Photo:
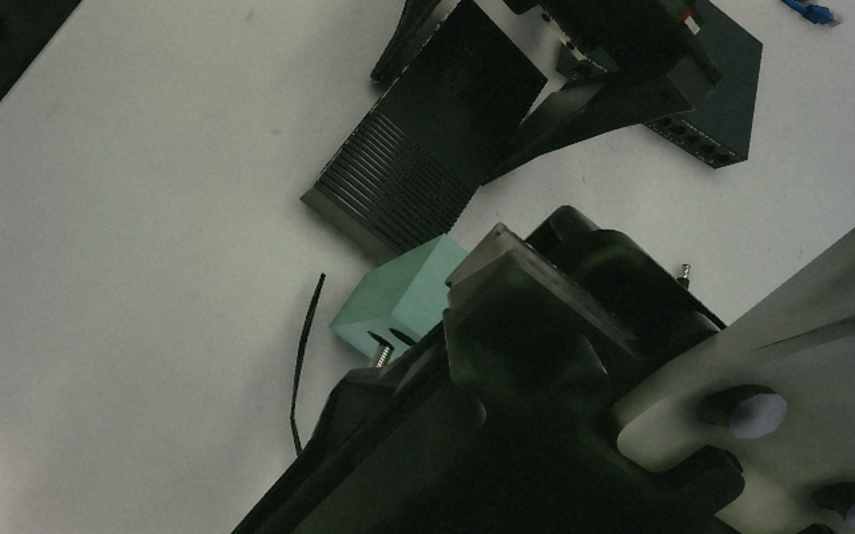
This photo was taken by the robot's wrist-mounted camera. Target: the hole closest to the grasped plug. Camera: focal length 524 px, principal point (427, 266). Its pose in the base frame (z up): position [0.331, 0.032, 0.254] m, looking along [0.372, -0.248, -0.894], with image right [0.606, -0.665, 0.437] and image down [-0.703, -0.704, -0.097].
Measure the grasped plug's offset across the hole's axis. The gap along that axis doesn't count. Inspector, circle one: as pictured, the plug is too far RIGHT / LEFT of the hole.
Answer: Left

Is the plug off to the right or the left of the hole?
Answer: It's off to the left.

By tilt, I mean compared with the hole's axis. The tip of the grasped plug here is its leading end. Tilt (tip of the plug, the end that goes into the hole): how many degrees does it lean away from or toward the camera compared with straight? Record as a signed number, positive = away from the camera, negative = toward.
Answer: 10°

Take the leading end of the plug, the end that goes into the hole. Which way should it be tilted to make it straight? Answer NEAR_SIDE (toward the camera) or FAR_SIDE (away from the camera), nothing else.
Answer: NEAR_SIDE

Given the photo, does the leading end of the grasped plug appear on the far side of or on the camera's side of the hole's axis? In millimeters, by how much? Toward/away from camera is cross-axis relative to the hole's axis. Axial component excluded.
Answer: Can't tell exactly from this view: somewhere between 3.0 mm to the camera's side and 7.0 mm to the far side. A closer look or another angle would help.

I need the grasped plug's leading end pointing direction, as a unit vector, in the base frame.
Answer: [0.96, 0.20, -0.21]

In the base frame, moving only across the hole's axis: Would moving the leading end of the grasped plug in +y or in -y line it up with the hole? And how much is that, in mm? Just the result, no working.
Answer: -y, 3.7 mm

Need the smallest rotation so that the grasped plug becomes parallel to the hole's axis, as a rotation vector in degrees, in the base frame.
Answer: [2, -12, -4]

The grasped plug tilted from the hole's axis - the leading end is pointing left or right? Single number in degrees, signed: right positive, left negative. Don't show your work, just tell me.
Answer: -8

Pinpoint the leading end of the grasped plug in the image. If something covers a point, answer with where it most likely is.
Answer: (386, 346)

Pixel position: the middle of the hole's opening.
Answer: (404, 338)

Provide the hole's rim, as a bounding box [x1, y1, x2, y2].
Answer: [391, 329, 418, 348]

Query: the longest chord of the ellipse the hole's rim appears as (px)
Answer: 33 px

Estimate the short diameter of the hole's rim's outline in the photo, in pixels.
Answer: 7 px

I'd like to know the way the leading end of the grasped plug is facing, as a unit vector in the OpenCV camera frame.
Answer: [0.36, -0.79, 0.49]

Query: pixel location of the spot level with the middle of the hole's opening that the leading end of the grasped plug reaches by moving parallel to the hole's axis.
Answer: (395, 332)

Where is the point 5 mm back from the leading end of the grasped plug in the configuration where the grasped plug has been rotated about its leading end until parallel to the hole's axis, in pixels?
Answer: (378, 358)

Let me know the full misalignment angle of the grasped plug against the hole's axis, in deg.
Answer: 13°
